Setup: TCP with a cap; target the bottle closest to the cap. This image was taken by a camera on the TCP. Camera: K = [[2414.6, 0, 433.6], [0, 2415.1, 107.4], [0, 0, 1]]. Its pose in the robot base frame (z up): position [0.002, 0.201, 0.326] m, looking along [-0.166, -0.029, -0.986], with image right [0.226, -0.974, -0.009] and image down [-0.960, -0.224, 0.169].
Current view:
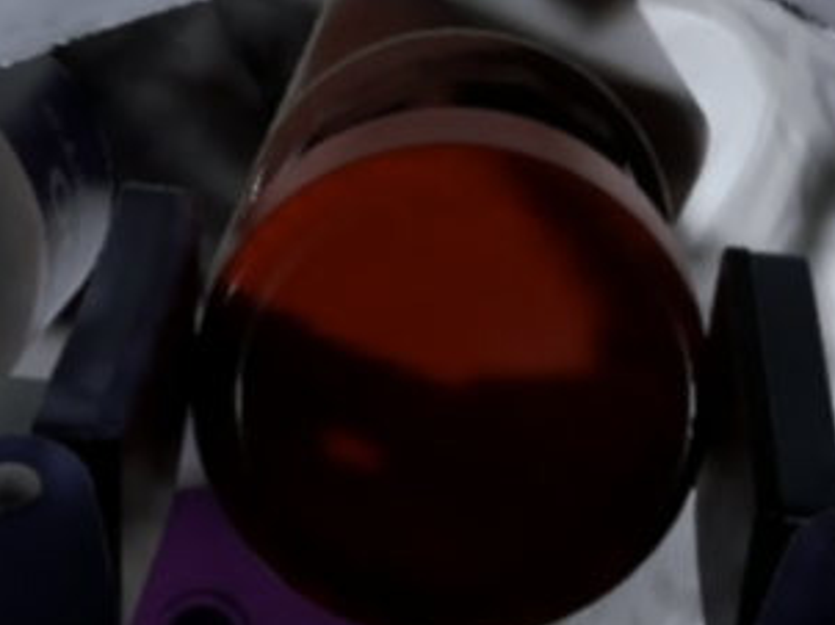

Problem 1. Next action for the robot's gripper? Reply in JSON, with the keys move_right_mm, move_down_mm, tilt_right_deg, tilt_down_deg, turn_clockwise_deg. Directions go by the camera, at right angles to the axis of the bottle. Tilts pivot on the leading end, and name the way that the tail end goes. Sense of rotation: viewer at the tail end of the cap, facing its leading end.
{"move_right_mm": 0.4, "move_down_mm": -3.7, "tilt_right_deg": 0, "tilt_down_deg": -2, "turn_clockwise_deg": 0}
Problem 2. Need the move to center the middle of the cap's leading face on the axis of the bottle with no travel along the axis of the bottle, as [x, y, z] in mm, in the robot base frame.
[3.7, 0.4, 0.0]
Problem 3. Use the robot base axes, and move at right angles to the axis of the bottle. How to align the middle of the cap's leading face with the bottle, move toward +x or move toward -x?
+x
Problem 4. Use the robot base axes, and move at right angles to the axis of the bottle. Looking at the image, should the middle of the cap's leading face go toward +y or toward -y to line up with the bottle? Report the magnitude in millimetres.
+y, 0.4 mm
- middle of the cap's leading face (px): (452, 351)
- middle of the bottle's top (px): (456, 274)
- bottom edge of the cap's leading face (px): (451, 585)
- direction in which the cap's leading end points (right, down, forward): [0.01, -0.21, 0.98]
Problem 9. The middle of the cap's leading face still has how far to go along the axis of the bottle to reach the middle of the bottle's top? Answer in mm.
Can't tell exactly when looking along the axis: probably 4 to 28 mm. A look from the side would help.
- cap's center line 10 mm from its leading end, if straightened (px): (451, 383)
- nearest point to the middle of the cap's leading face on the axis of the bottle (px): (456, 309)
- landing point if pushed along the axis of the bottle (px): (452, 314)
